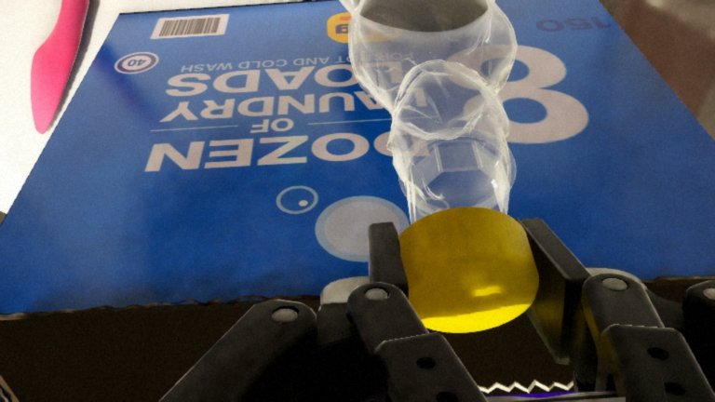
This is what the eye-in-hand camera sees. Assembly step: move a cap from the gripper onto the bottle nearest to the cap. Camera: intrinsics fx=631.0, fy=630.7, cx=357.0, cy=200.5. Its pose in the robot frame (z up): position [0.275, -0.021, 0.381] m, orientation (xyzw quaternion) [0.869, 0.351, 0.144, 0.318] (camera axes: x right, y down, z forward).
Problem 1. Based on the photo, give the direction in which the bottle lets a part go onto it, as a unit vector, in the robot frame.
[0.00, 0.00, -1.00]
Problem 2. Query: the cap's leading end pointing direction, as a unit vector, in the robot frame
[-0.11, 0.06, -0.99]
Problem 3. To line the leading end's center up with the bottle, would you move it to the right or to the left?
right
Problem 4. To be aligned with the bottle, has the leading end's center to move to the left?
no
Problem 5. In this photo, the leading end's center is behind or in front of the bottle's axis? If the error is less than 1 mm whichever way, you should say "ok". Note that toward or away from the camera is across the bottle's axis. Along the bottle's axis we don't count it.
in front
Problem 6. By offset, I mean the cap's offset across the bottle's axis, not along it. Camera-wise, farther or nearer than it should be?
Nearer
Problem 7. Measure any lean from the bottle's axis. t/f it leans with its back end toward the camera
false
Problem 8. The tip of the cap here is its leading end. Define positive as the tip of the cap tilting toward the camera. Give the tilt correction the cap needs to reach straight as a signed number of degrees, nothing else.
-7
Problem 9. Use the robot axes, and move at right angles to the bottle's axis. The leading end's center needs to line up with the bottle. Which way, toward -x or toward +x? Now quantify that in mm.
+x, 4.6 mm
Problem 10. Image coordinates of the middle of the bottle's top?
(459, 206)
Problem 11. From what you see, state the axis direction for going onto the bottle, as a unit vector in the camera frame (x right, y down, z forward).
[-0.03, -0.65, 0.76]
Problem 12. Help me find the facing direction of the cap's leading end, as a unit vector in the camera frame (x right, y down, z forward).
[-0.06, -0.74, 0.67]
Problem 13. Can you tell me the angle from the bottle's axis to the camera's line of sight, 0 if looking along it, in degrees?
43 degrees
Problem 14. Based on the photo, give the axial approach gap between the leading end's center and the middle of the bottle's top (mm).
20.6 mm
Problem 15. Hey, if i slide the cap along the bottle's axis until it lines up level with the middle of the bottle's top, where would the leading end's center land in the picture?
(448, 198)
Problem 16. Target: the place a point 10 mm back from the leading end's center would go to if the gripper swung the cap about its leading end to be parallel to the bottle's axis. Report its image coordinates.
(465, 278)
